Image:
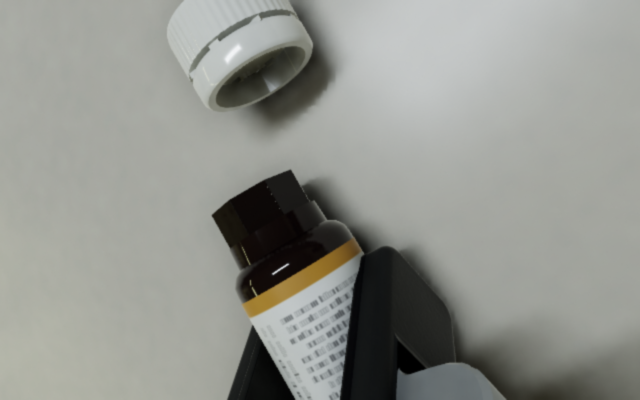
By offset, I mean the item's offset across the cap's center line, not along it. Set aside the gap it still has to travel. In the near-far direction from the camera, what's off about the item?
It's too far from the camera.
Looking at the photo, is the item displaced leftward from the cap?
Yes
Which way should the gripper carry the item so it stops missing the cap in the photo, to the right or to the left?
It should carry it to the right.
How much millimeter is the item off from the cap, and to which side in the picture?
11.9 mm to the left
